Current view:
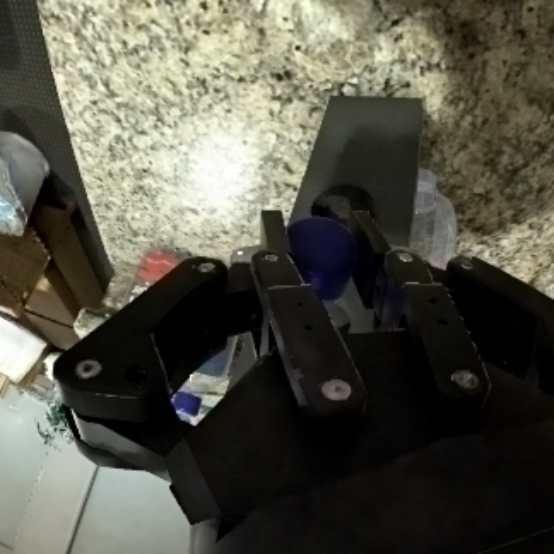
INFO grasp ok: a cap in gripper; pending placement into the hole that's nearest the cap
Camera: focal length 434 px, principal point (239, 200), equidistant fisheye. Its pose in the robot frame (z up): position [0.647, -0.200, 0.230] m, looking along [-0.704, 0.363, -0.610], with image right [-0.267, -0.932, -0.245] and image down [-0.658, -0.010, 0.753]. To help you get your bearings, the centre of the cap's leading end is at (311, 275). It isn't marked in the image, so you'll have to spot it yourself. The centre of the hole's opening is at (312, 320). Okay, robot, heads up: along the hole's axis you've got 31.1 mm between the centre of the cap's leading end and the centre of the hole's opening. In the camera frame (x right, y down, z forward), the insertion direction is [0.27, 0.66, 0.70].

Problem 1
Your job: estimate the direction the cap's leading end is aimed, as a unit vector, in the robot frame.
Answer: [-0.95, 0.28, 0.15]

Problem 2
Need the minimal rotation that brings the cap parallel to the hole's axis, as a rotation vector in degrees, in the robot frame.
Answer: [0, -9, 16]

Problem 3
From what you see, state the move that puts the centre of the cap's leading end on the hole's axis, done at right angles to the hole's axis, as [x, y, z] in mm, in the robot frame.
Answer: [0.0, 3.0, 5.1]

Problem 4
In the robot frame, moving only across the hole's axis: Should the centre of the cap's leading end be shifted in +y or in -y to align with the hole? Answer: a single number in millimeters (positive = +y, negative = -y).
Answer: +3.0

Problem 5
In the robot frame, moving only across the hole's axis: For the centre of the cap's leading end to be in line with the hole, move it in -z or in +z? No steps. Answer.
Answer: +z

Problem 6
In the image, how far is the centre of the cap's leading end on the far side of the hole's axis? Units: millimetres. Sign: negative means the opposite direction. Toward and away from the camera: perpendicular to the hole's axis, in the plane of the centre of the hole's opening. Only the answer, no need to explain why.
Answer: +3.5
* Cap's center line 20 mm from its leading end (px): (320, 242)
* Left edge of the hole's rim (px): (274, 331)
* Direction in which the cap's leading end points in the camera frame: [-0.04, 0.73, 0.68]
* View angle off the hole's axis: 27°
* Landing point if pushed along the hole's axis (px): (320, 311)
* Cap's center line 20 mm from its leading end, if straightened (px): (303, 246)
